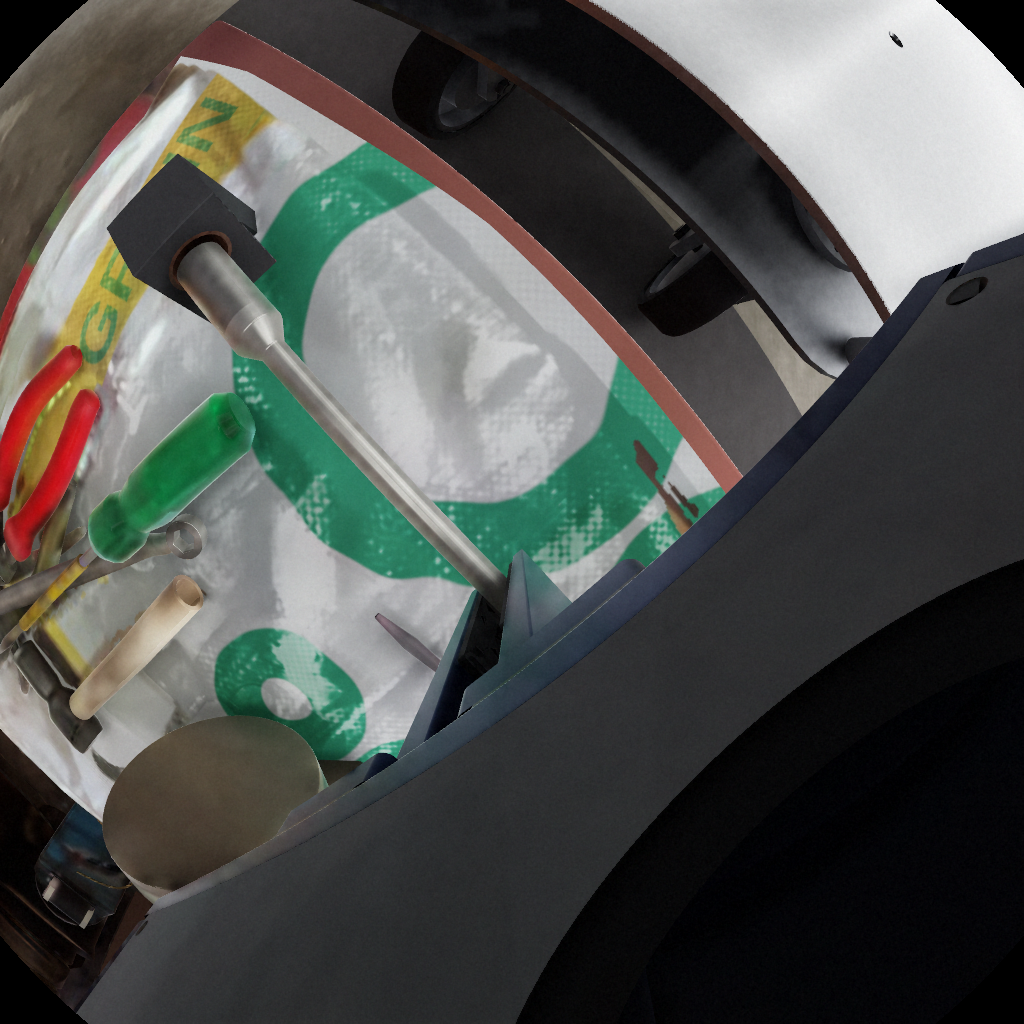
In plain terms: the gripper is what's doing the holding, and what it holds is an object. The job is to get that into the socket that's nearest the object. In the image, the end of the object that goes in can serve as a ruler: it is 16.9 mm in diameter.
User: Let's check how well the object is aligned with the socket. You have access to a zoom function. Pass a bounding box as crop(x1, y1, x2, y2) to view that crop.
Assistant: crop(100, 200, 330, 430)
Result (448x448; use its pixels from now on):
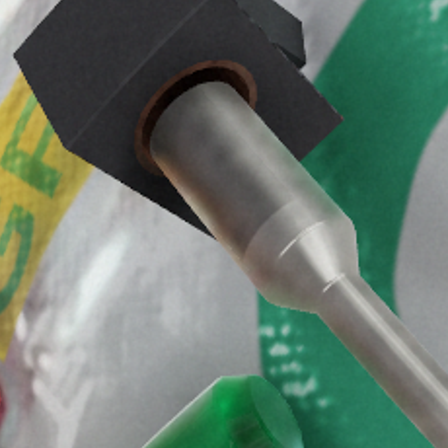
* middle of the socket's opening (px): (196, 119)
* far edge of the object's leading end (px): (210, 146)
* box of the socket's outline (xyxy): [141, 66, 249, 170]
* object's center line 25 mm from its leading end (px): (269, 215)
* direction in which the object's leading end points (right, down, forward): [-0.67, -0.72, -0.16]
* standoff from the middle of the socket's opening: 0.0029 m
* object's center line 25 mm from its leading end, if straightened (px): (260, 210)
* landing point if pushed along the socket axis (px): (186, 114)
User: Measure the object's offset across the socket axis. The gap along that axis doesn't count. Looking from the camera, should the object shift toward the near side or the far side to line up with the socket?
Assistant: Far side
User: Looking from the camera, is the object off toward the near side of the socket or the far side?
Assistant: Near side
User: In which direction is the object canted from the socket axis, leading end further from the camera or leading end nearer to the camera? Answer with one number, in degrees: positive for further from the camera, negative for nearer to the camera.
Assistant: -6
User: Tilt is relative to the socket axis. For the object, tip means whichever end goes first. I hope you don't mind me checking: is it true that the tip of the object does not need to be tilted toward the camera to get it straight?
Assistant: Yes
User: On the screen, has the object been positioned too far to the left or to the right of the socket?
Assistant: It has been positioned too far to the left.
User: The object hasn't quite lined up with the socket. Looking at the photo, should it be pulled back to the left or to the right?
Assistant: It should be pulled back to the right.
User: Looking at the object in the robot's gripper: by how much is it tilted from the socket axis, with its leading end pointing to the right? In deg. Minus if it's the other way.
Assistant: -1
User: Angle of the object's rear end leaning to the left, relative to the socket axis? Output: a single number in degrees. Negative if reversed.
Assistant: -1
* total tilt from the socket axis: 6°
